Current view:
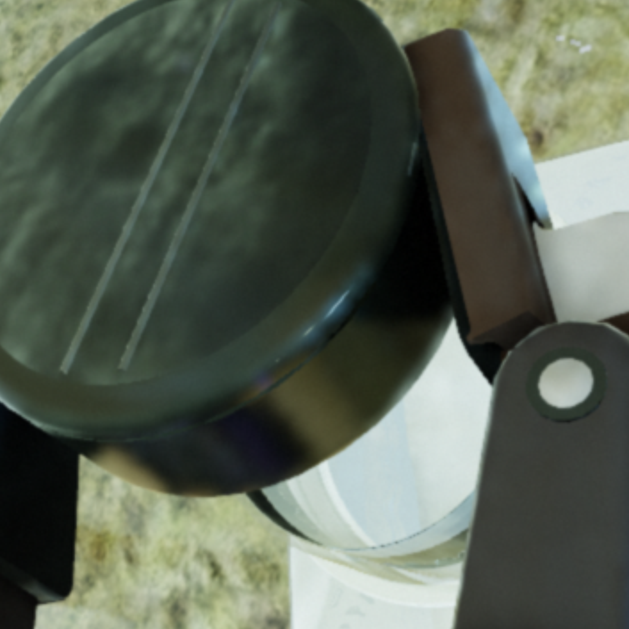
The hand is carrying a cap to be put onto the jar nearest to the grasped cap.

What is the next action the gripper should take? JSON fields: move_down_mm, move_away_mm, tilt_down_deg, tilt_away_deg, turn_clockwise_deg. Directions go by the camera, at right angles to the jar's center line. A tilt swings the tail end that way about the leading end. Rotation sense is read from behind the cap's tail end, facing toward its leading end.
{"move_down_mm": 4.3, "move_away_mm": -4.8, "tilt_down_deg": 14, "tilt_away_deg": 4, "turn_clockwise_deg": 0}
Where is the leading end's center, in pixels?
(243, 257)
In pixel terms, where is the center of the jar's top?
(356, 349)
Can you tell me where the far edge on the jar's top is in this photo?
(221, 286)
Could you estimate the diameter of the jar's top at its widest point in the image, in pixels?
407 px
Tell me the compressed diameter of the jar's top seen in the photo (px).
333 px
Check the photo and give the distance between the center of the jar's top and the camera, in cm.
14.4 cm
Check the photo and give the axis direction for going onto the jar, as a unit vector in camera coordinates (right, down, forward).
[0.61, 0.38, 0.70]
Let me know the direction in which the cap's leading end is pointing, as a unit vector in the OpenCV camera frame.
[0.45, 0.57, 0.69]
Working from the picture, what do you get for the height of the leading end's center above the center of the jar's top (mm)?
20 mm
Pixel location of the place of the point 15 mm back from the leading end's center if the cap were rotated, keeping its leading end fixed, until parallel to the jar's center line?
(156, 216)
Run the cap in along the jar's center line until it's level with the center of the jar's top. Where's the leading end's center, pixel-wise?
(340, 303)
